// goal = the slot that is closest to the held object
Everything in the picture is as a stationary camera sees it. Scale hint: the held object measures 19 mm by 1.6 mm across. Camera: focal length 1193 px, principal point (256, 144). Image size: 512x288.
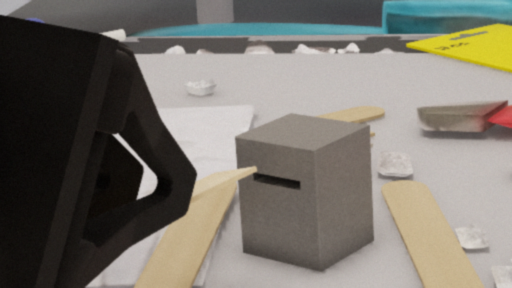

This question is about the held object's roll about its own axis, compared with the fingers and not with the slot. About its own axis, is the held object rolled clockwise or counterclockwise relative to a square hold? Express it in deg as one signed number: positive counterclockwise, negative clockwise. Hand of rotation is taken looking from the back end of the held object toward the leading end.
20
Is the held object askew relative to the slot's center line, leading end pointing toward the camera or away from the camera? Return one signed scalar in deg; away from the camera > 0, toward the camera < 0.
-1
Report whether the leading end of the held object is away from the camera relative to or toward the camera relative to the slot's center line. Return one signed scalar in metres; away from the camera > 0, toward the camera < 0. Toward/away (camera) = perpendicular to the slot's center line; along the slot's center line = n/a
-0.0063
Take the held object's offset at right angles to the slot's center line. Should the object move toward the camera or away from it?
away
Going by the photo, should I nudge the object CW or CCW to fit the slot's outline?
Nudge it 16° CW.
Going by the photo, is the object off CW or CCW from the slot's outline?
It's off 16° CCW.
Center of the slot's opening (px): (276, 181)
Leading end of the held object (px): (235, 171)
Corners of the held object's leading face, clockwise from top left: (214, 172), (255, 166), (257, 170), (216, 177)
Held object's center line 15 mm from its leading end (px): (206, 186)
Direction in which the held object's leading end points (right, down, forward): [0.62, -0.29, 0.73]
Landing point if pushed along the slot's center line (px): (278, 152)
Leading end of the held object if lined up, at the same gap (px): (234, 201)
